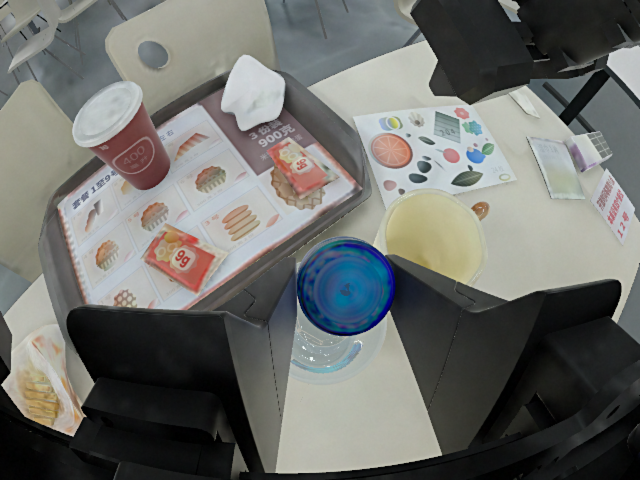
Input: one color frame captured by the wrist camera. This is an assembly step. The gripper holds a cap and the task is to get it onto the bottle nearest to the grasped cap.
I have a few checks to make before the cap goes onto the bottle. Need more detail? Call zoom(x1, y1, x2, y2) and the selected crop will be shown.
zoom(270, 210, 450, 390)
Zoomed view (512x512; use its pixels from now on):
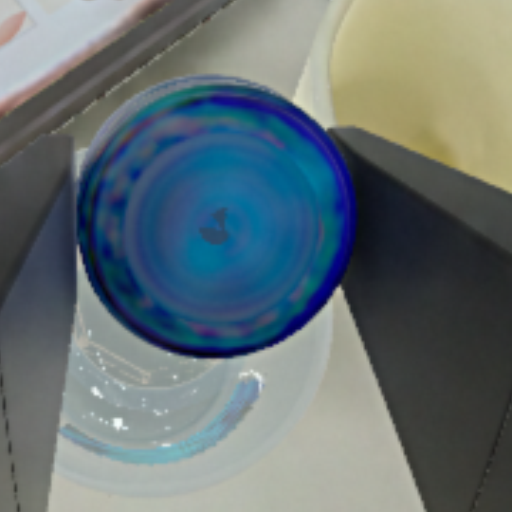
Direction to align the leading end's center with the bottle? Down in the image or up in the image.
down
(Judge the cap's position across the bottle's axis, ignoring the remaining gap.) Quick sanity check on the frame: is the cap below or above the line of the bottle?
Above
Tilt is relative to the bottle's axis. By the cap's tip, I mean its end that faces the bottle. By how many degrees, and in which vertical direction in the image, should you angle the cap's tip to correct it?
23° down
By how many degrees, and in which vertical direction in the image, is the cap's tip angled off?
23° up
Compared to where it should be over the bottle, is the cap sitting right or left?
right
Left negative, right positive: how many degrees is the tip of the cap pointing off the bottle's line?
-2°
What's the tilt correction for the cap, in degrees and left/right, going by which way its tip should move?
2° right
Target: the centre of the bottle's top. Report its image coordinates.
(157, 281)
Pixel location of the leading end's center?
(204, 202)
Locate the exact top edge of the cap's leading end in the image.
(208, 74)
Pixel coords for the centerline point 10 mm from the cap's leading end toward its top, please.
(215, 219)
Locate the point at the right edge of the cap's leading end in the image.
(327, 200)
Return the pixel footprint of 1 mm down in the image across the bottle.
7.3
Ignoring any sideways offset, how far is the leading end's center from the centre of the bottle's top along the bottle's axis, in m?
Can't tell exactly when looking along the axis: about 0.000 to 0.013 m. A look from the side would help.
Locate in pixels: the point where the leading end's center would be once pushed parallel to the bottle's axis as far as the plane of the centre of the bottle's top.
(197, 216)
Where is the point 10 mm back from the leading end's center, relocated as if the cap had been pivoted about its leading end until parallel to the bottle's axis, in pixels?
(211, 183)
